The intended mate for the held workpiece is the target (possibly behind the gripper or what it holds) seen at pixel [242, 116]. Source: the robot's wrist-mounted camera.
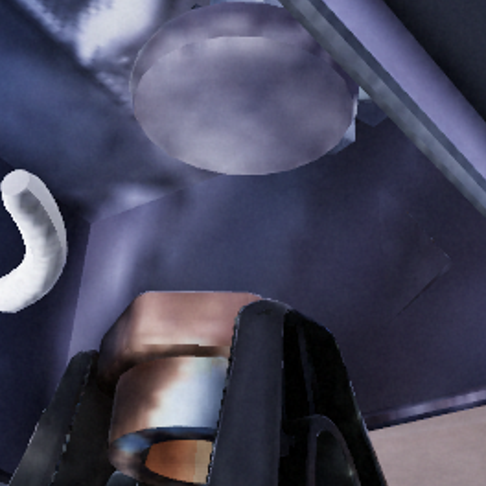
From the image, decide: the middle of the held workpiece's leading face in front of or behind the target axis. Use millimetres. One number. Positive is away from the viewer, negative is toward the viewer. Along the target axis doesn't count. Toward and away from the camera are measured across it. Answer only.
13.1
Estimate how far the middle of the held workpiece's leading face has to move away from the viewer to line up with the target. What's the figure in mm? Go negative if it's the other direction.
-13.1
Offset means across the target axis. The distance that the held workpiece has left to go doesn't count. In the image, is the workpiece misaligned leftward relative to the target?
Yes
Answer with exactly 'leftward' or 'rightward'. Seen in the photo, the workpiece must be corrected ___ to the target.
rightward
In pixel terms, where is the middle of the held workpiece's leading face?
(209,335)
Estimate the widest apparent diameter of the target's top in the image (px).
220 px
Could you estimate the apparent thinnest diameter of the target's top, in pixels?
139 px
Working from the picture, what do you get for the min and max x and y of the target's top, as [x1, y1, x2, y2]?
[131, 41, 351, 180]
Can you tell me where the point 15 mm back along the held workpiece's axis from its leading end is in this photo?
(200,454)
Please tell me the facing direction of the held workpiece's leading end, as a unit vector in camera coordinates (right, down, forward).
[0.07, -0.74, 0.67]
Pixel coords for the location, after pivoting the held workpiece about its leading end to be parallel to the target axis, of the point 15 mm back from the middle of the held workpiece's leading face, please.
(201,454)
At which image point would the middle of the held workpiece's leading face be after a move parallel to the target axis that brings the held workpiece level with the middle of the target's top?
(220,171)
